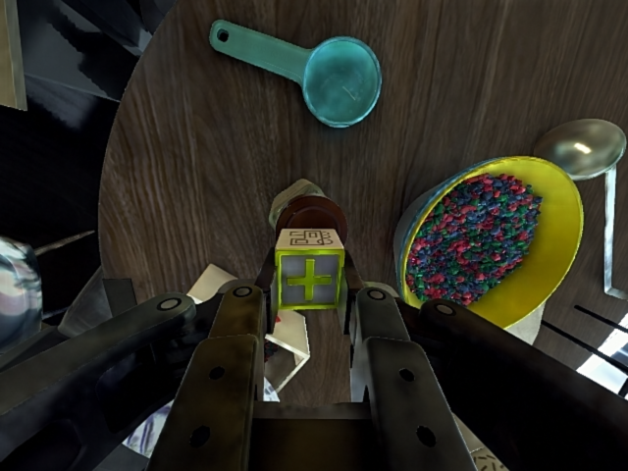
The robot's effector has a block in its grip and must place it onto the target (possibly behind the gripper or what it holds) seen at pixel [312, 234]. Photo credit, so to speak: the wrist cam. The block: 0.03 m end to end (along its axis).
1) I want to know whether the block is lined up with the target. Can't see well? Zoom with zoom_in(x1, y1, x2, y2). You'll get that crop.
zoom_in(200, 160, 350, 310)
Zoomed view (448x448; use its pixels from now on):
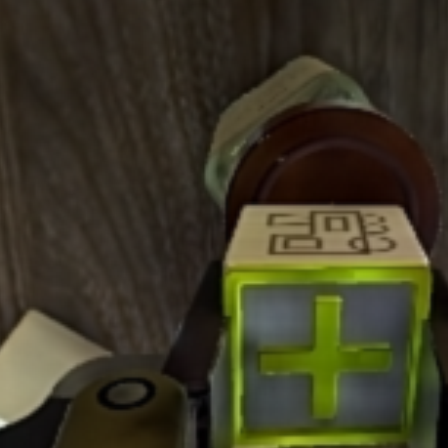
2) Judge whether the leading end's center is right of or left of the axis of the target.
left
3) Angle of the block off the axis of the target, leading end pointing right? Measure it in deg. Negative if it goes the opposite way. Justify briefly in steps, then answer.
Leading end at [321, 279]
30 mm back along its center line: [324, 362]
If it were straight, that would be at [345, 360]
The difference has a component of 20.1 px left
At about 7.05 px/mm, that's 20.1 / 7.05 = 2.9 mm
Its back end leans asin(2.9 / 30) = 6° that way, so its leading end points right
=> 6
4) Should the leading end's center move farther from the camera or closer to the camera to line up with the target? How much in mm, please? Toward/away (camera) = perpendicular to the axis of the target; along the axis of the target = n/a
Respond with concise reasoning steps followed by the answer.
Leading end at [321, 279], target at [335, 221]
Gap along the axis ≈ 10.5 mm
Pushed straight on, it lands at [316, 259]
Its miss has a component of 30.0 px farther from the camera
Scale that way ≈ 4.67 px/mm
Offset = 30.0 / 4.67 = 6.4 mm
=> 6.4 mm closer
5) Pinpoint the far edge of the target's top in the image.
[368, 316]
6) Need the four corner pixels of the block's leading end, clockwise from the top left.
[242, 203], [403, 205], [394, 349], [245, 349]
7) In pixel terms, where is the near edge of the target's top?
[298, 113]
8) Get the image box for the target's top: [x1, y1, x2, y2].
[224, 107, 443, 322]
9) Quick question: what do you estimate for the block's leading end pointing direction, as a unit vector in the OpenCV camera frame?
[-0.04, -0.31, 0.95]
